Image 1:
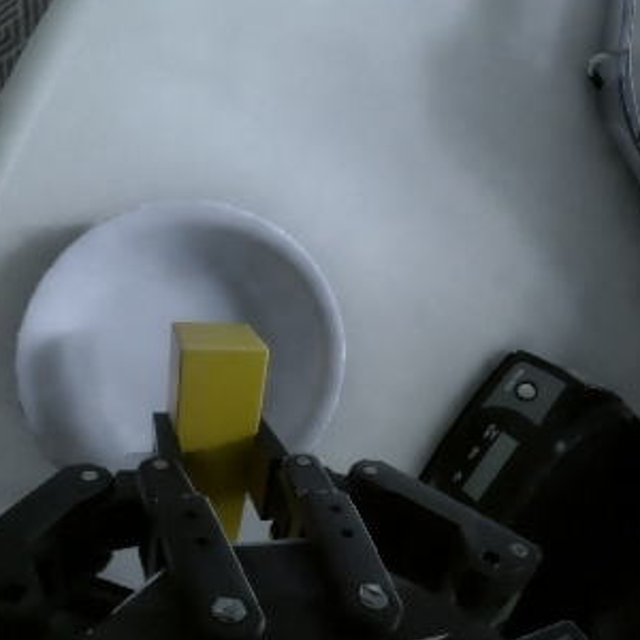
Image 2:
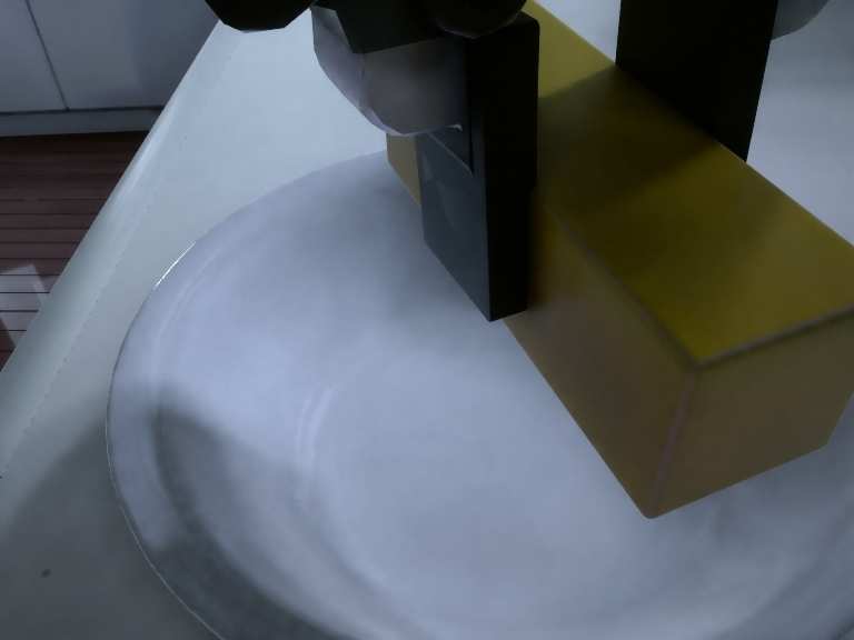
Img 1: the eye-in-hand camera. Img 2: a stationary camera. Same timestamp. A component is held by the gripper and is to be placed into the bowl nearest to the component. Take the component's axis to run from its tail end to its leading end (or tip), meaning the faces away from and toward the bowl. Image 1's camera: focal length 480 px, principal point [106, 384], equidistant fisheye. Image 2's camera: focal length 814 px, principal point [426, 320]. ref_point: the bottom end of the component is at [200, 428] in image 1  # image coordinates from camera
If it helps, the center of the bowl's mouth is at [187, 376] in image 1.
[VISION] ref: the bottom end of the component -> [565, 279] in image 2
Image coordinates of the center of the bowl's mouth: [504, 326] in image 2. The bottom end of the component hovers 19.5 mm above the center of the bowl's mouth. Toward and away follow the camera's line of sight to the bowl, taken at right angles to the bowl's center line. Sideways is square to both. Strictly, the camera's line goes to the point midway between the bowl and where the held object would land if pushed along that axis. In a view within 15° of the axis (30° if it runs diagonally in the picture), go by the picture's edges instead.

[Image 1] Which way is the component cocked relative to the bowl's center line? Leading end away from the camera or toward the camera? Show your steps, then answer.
If it were straight, the component would be seen about 28° from end-on
It's seen about 31° from end-on
Its tail end leans 31 - 28 = 3° away from the camera, so its leading end points toward the camera
=> Toward

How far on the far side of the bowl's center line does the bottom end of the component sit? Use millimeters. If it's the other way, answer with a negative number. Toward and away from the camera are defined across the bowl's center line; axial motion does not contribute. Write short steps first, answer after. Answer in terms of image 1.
Image 1: leading end at [200, 428], bowl at [187, 376]
Image 2: leading end at [565, 279], bowl at [504, 326]
Let g be the gap along the axis, d the offset away from image 1's camera, and s the offset to the right in image 1
s ≈ -2.4 mm
In image 1 it looks 19.5 mm out along the axis: 0.37 g + 0.93 d + 0.02 s = 19.5
In image 2 it looks 7.5 mm out along the axis: 0.74 g - 0.42 d + 0.53 s = 7.5
Solving: g = 19.4 mm, d = 13.3 mm
=> 13.3

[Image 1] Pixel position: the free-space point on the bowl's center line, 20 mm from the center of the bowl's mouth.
[195, 395]

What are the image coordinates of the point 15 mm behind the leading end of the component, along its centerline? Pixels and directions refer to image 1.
[207, 449]

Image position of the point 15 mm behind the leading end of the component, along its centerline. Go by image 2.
[576, 197]

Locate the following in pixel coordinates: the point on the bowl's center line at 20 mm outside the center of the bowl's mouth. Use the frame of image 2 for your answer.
[507, 235]

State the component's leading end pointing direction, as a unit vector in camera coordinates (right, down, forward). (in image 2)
[0.02, 0.72, 0.70]

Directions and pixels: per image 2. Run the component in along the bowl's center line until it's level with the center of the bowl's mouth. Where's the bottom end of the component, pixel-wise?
[557, 369]

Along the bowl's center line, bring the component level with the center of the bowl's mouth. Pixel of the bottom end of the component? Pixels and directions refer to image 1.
[193, 407]
